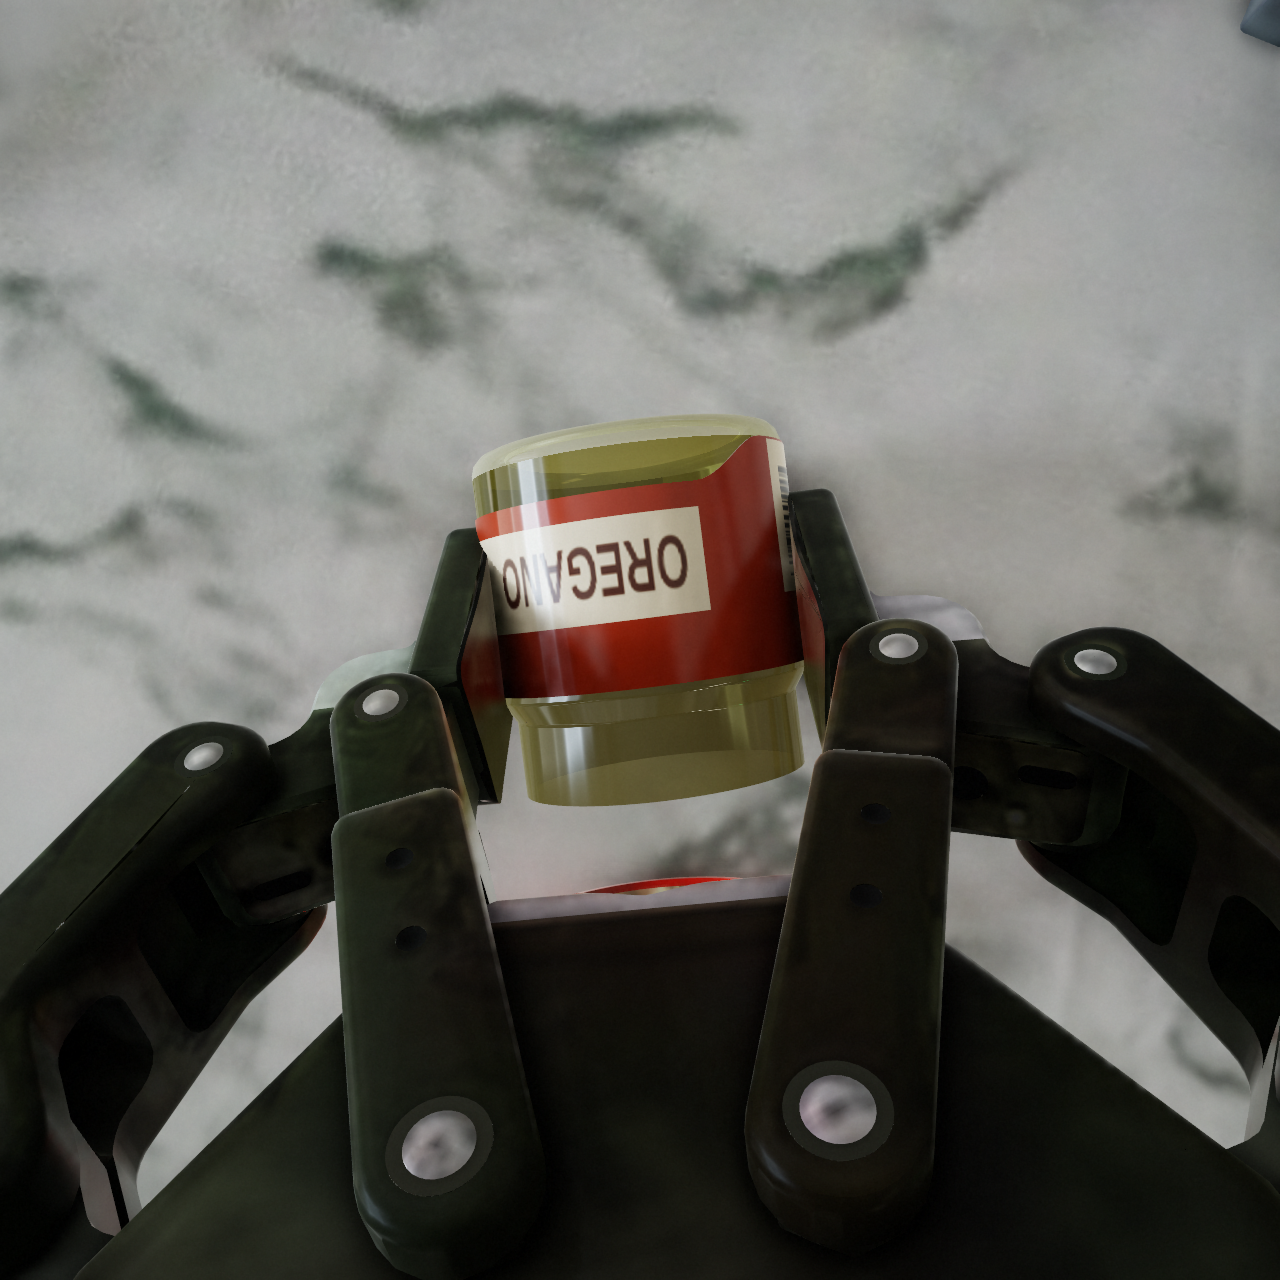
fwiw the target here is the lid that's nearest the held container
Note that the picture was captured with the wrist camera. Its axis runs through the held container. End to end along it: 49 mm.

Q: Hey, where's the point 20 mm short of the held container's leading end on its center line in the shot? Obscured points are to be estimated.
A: (647, 639)
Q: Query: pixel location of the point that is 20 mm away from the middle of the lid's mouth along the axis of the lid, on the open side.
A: (636, 776)
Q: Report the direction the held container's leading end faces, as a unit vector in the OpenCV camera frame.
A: [0.13, 0.99, 0.04]
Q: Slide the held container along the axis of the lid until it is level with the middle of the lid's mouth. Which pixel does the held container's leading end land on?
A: (680, 910)
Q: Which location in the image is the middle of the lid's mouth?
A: (652, 913)
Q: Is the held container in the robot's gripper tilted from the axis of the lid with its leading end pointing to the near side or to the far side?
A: far side
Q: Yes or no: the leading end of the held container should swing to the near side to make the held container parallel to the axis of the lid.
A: yes
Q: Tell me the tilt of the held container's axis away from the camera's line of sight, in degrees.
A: 80.6
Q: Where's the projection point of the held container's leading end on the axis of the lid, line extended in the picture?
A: (636, 779)
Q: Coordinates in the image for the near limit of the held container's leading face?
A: (670, 801)
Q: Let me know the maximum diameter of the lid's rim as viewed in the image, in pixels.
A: 282
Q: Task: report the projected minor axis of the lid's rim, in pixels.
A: 74
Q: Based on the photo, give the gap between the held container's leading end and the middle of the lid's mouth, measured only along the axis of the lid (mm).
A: 20
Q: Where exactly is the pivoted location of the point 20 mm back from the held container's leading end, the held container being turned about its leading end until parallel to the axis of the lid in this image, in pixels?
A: (650, 638)
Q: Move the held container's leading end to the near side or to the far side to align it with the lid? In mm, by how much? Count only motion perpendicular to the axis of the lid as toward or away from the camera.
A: 0 mm
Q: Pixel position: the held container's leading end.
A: (665, 776)
